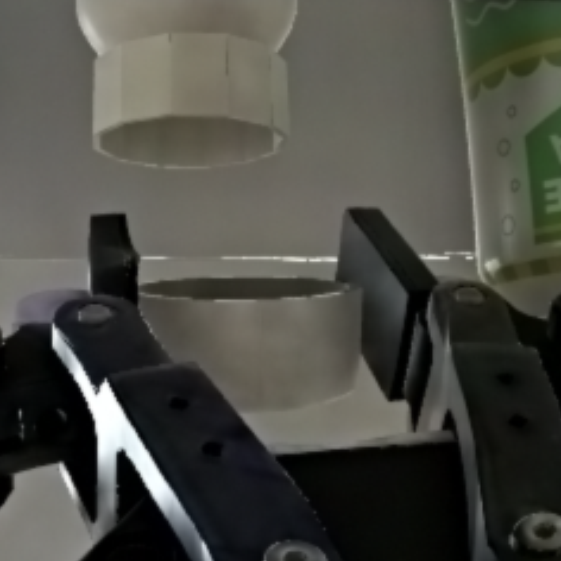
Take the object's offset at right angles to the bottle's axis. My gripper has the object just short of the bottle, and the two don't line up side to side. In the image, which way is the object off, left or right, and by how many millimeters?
Right, 10 mm

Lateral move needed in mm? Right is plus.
-10 mm

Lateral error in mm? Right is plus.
10 mm

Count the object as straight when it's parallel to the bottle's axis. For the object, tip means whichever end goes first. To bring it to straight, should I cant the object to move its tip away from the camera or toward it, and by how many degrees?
Tip away from the camera, 12°

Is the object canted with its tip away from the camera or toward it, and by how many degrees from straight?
Tip toward the camera, 12°
